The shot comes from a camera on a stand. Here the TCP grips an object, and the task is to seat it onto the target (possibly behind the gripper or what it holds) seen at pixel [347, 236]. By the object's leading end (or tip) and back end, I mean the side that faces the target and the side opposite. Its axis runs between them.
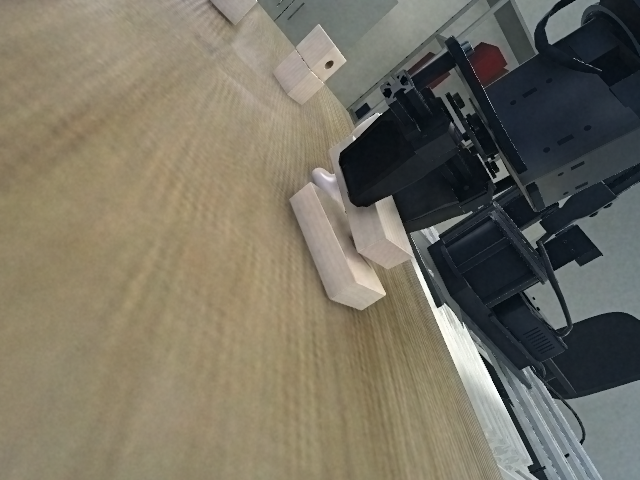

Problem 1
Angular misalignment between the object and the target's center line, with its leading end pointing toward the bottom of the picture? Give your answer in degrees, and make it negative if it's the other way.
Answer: -6.9
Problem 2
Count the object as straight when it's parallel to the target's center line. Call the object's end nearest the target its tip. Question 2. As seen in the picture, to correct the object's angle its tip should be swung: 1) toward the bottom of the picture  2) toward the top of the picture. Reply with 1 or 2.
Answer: 1
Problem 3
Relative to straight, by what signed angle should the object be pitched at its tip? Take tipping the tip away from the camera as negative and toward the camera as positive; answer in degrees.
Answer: +6.0°
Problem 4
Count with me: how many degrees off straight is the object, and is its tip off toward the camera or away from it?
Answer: 6.0 degrees, away from the camera.
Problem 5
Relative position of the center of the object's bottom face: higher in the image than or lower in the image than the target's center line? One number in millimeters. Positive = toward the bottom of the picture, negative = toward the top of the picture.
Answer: -8.2
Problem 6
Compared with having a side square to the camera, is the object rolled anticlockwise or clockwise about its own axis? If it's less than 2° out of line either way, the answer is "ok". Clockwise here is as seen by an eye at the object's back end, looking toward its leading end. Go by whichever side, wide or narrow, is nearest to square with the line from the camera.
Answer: clockwise
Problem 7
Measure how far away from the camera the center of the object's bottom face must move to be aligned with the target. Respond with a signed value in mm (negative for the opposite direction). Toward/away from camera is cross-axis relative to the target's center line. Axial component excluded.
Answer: -5.4
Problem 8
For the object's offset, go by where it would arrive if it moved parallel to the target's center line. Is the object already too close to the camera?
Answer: No
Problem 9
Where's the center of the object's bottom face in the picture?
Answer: [356, 208]
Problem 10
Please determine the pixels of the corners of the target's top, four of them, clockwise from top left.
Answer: [310, 180], [341, 202], [387, 295], [356, 281]
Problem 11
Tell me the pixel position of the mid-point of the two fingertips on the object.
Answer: [364, 203]
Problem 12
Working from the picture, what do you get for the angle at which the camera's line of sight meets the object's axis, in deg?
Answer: 71.7°
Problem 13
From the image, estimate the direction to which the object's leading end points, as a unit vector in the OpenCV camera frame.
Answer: [-0.79, 0.44, 0.43]
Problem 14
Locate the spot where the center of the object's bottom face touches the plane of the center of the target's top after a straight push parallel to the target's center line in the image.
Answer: [340, 221]
